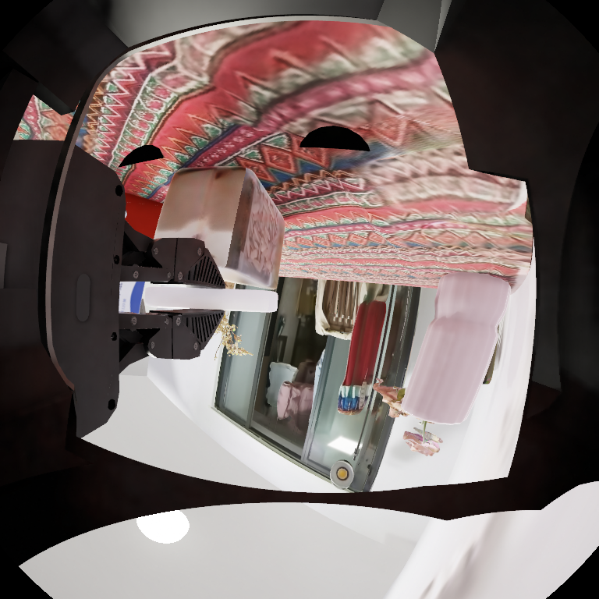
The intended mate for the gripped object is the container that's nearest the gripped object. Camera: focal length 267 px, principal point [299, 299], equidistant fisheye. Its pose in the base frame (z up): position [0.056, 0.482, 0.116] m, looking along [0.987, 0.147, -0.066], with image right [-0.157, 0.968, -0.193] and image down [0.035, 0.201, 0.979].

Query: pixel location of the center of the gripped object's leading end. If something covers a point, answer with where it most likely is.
[216, 291]

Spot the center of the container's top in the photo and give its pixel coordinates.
[220, 274]

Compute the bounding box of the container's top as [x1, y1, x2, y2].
[145, 254, 277, 290]

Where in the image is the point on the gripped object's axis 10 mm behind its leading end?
[215, 300]

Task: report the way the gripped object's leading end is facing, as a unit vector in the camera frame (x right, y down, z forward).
[0.03, -1.00, 0.03]

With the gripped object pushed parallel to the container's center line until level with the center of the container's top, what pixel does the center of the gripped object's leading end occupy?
[220, 273]

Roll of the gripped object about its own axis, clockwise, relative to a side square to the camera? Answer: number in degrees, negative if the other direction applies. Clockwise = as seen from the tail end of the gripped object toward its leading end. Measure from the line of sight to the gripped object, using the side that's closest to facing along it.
-12

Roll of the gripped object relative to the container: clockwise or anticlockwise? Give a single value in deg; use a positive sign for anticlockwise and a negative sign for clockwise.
-17

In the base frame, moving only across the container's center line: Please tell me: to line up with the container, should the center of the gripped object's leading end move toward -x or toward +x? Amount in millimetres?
Hard to tell from this view: somewhere between 1.0 mm +x and 27.0 mm +x. I'd look again from closer, or from another side.

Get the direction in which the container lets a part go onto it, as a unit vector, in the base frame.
[0.00, 0.00, -1.00]

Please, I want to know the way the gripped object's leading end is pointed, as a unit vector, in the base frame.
[-0.01, -0.17, -0.99]

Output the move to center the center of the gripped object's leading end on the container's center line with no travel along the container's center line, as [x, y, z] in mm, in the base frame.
[17.8, -2.5, 0.0]
